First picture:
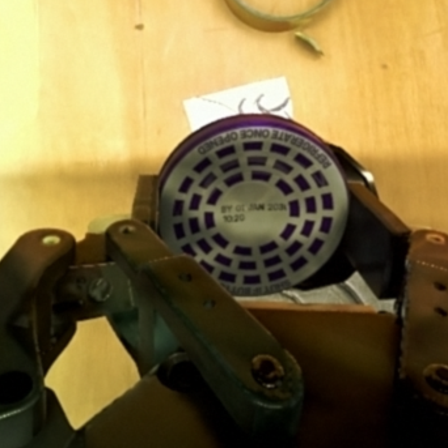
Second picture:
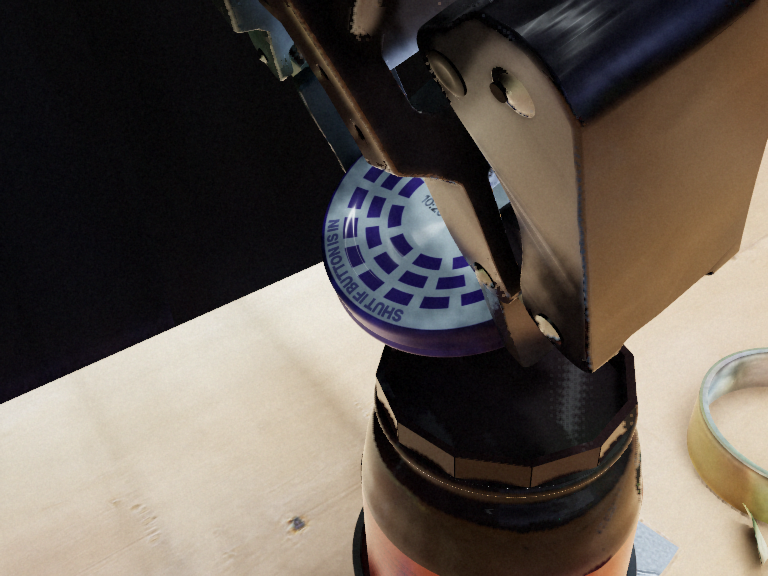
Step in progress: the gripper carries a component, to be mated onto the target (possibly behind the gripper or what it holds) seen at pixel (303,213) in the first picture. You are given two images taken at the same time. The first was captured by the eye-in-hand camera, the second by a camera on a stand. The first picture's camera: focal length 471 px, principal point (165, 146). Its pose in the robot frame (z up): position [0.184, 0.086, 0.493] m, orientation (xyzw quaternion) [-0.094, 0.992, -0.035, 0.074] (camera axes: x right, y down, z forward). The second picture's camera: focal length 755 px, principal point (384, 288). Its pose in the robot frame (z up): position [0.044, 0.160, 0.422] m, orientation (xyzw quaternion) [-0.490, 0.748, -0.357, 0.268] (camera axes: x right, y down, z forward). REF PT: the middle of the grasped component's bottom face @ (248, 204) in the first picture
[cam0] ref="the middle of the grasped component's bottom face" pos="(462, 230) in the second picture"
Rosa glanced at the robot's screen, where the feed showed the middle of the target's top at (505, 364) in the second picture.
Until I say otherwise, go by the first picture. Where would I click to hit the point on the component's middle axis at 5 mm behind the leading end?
(250, 210)

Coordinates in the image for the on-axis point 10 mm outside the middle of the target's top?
(307, 214)

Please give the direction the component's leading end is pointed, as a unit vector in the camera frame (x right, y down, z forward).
[0.00, -0.34, 0.94]

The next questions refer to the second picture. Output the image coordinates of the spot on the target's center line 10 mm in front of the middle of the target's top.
(507, 331)

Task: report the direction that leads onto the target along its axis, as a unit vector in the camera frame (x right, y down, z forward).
[0.05, 0.80, 0.60]

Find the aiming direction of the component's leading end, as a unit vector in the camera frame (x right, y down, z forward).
[0.32, 0.51, 0.80]

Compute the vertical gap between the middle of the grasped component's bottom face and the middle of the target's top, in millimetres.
24

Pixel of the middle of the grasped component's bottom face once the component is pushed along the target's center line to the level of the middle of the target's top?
(461, 310)

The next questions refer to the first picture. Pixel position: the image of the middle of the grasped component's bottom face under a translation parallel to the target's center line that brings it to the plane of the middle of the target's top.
(246, 201)

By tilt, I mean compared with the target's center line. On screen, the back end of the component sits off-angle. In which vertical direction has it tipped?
Down

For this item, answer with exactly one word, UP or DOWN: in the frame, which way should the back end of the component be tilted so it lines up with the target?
UP

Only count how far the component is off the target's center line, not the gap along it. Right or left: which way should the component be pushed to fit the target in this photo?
It should be pushed to the right.

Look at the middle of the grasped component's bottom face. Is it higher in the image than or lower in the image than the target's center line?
higher

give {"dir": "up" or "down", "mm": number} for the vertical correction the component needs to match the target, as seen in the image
{"dir": "down", "mm": 4}

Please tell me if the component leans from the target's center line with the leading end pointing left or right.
left

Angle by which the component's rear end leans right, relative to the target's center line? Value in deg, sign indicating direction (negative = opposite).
+7
